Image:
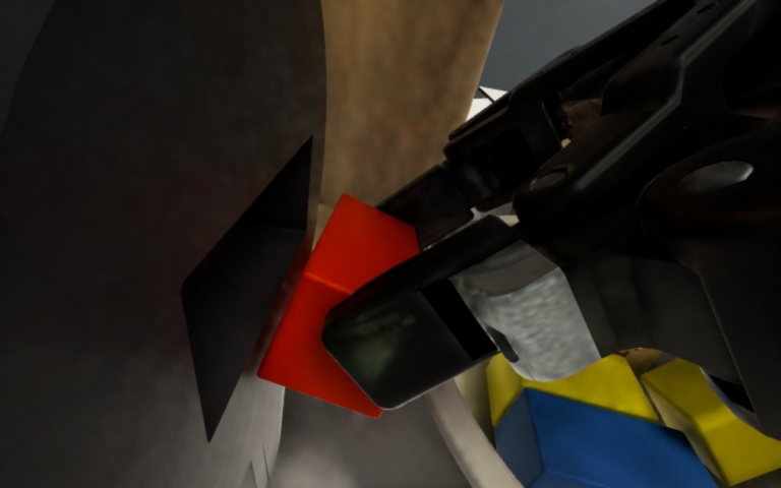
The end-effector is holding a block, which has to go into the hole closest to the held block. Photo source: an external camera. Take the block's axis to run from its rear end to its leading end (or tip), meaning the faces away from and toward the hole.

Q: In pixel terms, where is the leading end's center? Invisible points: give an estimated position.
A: (309, 261)
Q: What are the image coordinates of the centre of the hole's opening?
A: (275, 246)
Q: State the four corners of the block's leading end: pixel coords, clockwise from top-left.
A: (342, 191), (313, 256), (253, 378), (301, 271)
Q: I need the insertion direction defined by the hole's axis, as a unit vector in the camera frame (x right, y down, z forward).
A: [-0.98, -0.17, -0.09]
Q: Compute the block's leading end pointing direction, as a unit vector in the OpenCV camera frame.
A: [-0.89, -0.41, -0.18]
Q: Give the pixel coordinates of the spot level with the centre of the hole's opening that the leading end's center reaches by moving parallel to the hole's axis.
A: (294, 258)
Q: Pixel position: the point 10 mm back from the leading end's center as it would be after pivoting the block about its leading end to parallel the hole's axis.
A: (346, 267)
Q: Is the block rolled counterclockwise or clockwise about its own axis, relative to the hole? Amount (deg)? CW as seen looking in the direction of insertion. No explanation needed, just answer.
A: 9 degrees clockwise
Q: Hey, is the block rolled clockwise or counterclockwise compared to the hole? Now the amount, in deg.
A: 9 degrees clockwise
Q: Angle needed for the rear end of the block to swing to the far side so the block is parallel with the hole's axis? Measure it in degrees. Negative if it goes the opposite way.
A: -7
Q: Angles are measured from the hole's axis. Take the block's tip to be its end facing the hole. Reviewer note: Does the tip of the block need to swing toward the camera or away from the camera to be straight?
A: The tip needs to swing 7° away from the camera.
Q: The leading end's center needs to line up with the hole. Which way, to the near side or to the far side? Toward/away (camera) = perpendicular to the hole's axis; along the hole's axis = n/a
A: Near side
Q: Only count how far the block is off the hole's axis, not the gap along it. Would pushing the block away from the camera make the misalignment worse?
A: Yes
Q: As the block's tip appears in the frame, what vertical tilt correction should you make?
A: Tip tilted down
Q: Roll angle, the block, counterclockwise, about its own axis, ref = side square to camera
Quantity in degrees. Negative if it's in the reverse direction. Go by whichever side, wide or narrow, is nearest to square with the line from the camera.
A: 28
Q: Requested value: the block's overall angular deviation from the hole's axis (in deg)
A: 16
